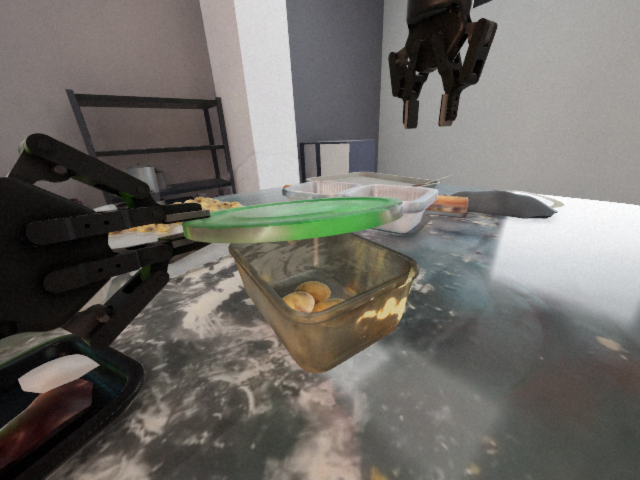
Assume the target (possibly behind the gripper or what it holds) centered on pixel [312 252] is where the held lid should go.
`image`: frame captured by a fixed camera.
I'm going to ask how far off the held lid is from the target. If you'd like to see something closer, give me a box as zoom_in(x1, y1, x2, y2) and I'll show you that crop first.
zoom_in(160, 120, 520, 480)
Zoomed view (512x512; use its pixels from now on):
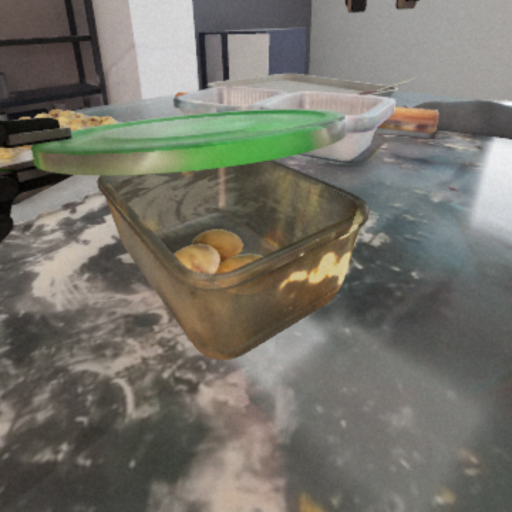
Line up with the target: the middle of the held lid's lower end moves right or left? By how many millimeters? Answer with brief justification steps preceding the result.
Bottom at x=195, y=139, target at x=217, y=187
Gap along the axis ≈ 35.8 mm
Pushed straight on, it lands at x=199, y=187
Its miss has a component of 18.3 px left
Scale that way ≈ 1.4 px/mm
Offset = 18.3 / 1.4 = 13.1 mm
Answer: 13.1 mm right
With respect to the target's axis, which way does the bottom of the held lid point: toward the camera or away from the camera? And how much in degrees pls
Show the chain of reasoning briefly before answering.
If it were straight, the held lid would be seen about 73° from end-on
It's seen about 83° from end-on
Its upper end leans 83 - 73 = 10° away from the camera, so its bottom points toward the camera
Answer: 10° toward
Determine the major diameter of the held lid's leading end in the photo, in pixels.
314
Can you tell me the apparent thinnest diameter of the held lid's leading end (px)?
44
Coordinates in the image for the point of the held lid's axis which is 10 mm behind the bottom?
x=193, y=124
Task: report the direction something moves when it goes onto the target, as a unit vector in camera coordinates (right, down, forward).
[0.04, 0.93, 0.38]
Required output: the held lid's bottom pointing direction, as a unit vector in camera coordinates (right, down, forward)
[0.08, 0.97, 0.22]
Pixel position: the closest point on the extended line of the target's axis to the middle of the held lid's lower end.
x=214, y=139
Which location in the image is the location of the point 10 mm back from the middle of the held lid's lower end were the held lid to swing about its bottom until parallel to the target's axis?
x=193, y=125
